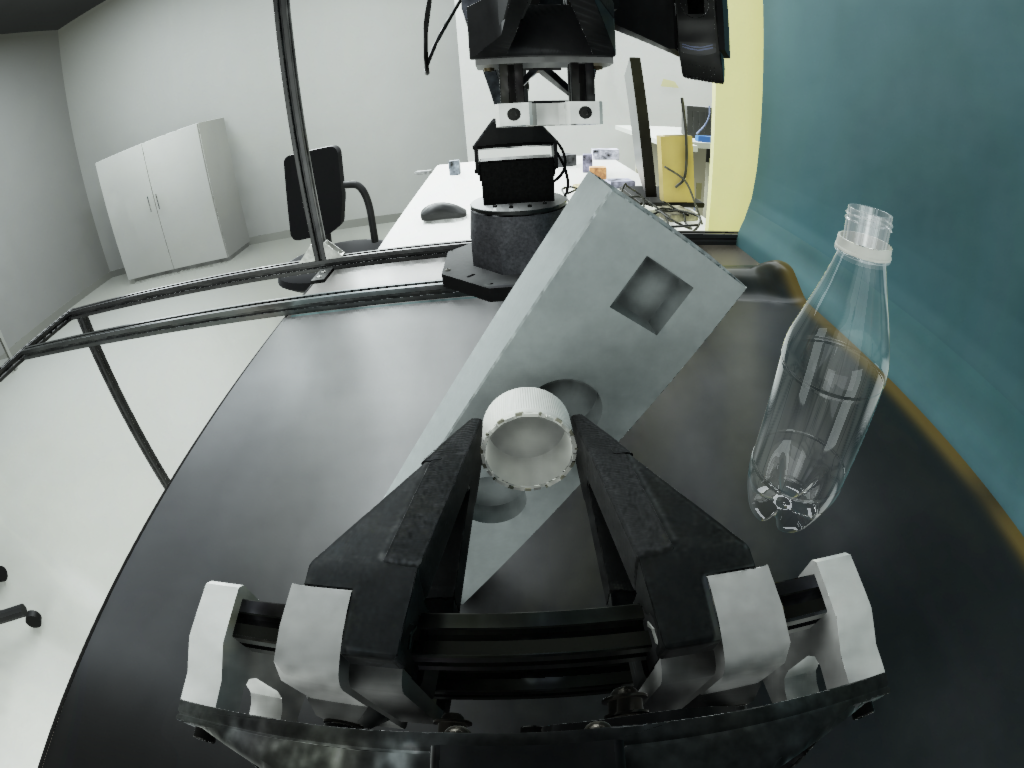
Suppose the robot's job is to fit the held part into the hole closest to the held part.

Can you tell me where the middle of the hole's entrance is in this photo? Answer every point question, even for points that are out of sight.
(563, 412)
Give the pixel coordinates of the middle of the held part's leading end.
(526, 422)
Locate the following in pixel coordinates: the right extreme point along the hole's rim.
(602, 405)
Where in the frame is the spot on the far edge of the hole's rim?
(567, 442)
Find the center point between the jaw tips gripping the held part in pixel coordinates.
(526, 422)
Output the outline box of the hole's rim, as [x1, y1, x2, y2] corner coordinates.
[522, 379, 602, 443]
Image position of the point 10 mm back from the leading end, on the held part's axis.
(527, 439)
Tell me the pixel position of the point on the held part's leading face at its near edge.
(518, 385)
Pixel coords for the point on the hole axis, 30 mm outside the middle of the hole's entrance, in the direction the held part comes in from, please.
(574, 466)
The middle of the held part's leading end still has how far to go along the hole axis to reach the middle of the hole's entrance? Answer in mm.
16.3 mm
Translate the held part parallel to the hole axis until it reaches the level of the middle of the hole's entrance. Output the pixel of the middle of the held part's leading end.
(522, 395)
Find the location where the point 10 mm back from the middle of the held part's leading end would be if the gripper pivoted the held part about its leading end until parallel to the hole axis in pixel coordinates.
(528, 441)
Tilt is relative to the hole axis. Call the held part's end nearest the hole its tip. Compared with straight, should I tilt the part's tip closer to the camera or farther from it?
Closer to the camera.
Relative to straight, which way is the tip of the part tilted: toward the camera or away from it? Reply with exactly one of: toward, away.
away
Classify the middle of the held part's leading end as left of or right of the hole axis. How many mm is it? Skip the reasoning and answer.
13.8 mm left
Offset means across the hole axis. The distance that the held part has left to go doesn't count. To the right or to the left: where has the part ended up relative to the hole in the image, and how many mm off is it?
To the left, 13.8 mm
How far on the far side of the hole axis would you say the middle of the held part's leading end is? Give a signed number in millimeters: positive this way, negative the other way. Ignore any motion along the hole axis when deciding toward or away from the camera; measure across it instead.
-11.3
